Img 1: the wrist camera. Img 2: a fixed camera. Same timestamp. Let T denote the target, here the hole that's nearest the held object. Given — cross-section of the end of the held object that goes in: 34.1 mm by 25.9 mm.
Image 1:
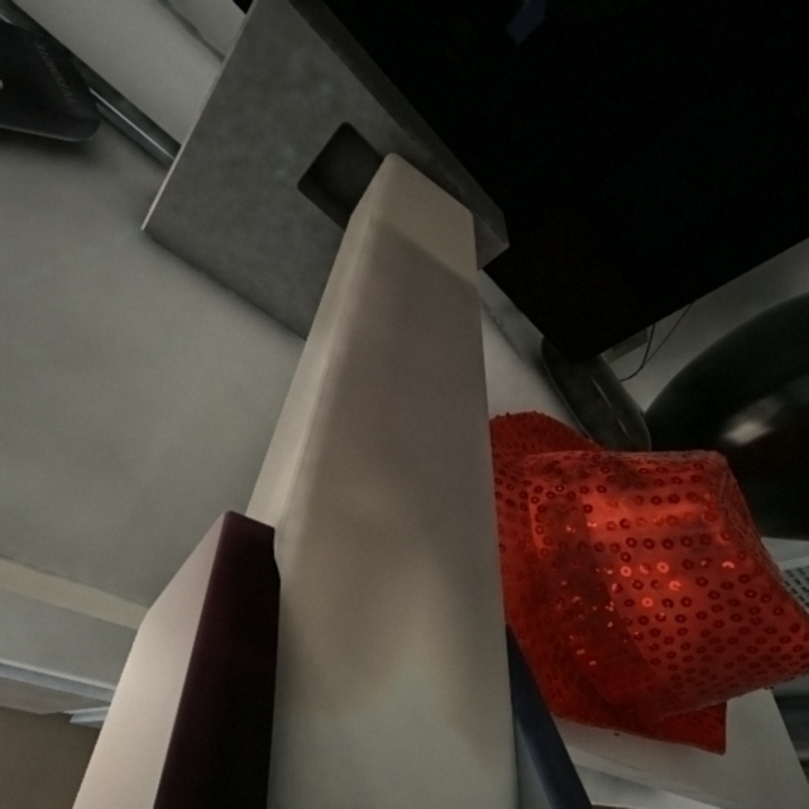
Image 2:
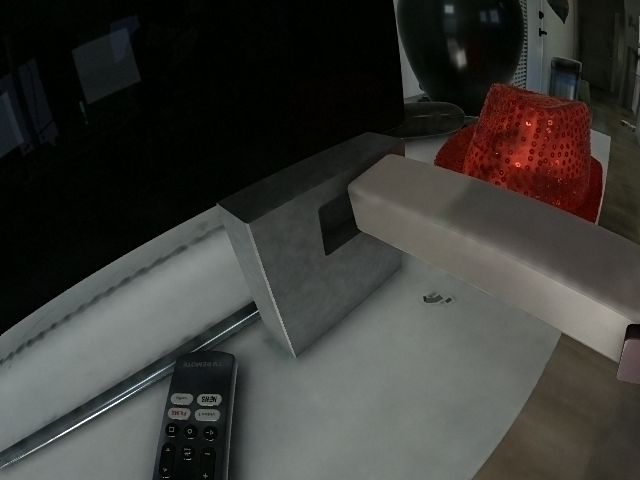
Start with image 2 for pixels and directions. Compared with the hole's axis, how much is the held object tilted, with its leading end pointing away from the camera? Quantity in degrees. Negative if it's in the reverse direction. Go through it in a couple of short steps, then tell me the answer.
Leading end at (372, 189)
50 mm back along its center line: (463, 225)
If it were straight, that would be at (464, 225)
The difference has a component of 0.8 px toward the camera
At about 0.69 px/mm, that's 0.8 / 0.69 = 1.2 mm
Its back end leans asin(1.2 / 50) = 1° that way, so its leading end points away from the camera
Final answer: 1

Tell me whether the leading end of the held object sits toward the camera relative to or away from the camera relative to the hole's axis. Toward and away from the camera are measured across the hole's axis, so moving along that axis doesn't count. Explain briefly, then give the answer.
Image 2: leading end at (372, 189), hole at (348, 216)
Image 1: leading end at (412, 213), hole at (362, 196)
Let g be the gap along the axis, d the offset away from image 2's camera, and s the offset downward in image 2
s ≈ -16.5 mm
In image 2 it looks 5.0 mm out along the axis: 0.8 g + 0.6 d + 0.04 s = 5.0
In image 1 it looks -1.2 mm out along the axis: 0.42 g + 0.8 d + 0.44 s = -1.2
Solving: g = 2.3 mm, d = 6.4 mm
Final answer: Away

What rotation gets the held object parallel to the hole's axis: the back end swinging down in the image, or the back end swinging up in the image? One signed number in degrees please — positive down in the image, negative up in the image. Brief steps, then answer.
Leading end at (372, 189)
50 mm back along its center line: (463, 225)
If it were straight, that would be at (464, 225)
The difference has a component of 1.0 px down in the image
At about 2.43 px/mm, that's 1.0 / 2.43 = 0.4 mm
Its back end leans asin(0.4 / 50) = 0° that way
Final answer: 0

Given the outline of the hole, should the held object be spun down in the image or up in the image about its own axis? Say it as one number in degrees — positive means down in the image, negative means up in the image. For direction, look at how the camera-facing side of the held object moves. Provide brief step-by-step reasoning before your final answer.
Across its leading end, its midline runs from (350, 207) to (391, 173)
Matched to the hole, that would run from (349, 202) to (391, 178)
So it's rolled about 10° down in the image
Final answer: -10

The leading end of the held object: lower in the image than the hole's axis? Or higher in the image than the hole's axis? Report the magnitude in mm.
Higher, 16.5 mm

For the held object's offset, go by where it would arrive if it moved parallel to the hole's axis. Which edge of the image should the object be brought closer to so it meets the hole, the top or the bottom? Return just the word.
bottom

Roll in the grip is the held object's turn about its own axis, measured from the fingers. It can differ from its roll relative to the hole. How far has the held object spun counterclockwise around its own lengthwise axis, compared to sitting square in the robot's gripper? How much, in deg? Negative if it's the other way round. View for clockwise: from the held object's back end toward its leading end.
5

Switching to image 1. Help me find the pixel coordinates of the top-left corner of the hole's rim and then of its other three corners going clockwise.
(345, 118), (428, 205), (375, 258), (294, 186)

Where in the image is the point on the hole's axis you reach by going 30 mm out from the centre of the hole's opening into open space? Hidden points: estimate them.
(347, 240)

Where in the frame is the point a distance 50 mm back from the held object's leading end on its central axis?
(398, 296)

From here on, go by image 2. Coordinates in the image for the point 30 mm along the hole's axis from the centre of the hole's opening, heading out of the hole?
(399, 239)

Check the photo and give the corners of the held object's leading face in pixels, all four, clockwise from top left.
(344, 185), (387, 152), (394, 193), (355, 227)

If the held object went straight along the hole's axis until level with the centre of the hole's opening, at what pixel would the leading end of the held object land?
(368, 188)

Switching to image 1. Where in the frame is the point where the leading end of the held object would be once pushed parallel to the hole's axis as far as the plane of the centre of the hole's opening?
(412, 210)
